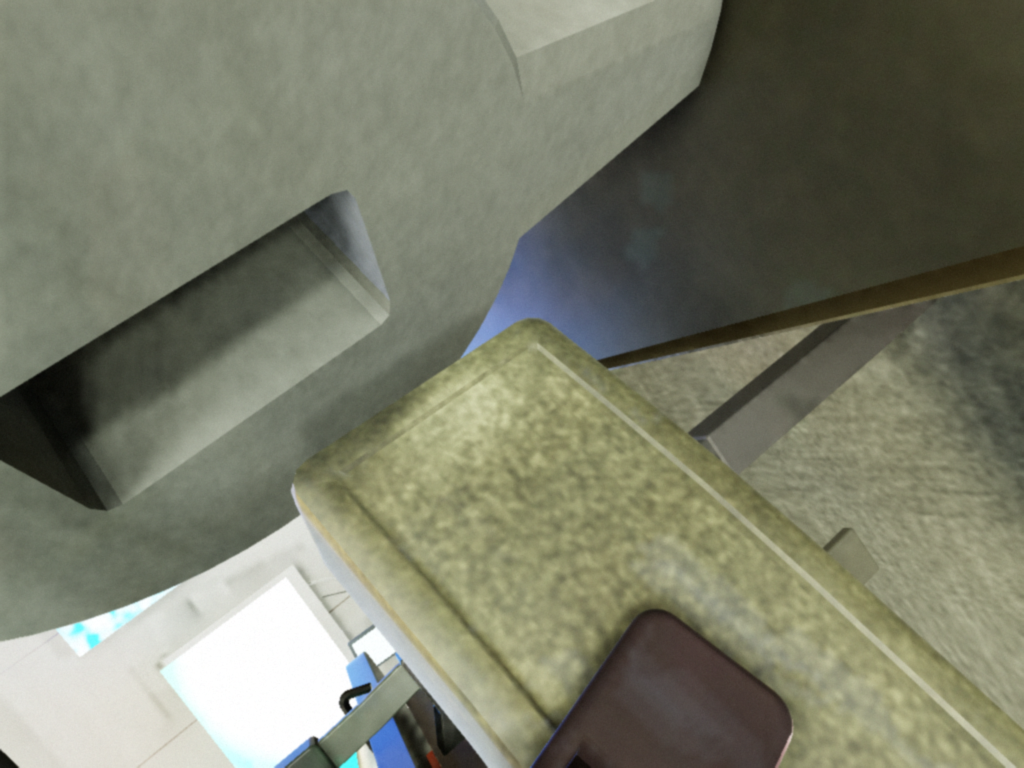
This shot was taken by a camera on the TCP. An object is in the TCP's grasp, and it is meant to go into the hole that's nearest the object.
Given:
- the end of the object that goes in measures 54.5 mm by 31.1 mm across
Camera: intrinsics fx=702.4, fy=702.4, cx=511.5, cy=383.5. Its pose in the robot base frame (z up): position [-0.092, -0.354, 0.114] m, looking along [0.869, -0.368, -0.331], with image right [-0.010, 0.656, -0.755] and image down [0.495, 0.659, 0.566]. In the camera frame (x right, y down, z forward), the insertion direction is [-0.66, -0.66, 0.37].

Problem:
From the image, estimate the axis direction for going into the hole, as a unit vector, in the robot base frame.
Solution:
[0.00, -1.00, 0.00]
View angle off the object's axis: 62°
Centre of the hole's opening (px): (220, 360)
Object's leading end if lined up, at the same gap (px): (282, 439)
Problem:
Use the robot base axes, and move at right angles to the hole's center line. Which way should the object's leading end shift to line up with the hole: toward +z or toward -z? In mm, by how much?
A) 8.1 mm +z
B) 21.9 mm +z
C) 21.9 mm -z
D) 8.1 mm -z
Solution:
B
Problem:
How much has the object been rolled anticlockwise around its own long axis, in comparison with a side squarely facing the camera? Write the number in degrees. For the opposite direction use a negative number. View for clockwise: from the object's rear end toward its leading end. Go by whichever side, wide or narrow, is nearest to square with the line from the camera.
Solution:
-19
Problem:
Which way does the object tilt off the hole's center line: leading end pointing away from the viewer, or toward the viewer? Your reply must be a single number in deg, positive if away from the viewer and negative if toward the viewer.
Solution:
4
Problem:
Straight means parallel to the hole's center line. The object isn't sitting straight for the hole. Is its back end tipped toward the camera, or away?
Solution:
Toward
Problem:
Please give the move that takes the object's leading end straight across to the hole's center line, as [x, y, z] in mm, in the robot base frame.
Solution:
[-25.1, 0.0, 21.9]
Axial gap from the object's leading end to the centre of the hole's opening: 17.1 mm
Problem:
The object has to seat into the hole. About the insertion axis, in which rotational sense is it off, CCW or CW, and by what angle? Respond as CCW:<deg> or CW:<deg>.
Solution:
CW:8
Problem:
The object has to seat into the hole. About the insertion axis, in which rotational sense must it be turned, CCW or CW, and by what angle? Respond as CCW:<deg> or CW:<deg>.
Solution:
CCW:8
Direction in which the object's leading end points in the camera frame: [-0.65, -0.62, 0.43]
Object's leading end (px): (424, 427)
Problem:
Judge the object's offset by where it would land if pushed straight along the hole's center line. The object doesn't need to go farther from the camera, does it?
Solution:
No, it doesn't.
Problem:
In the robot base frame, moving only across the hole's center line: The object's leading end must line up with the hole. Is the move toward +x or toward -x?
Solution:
-x
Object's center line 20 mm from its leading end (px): (496, 504)
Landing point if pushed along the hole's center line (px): (369, 365)
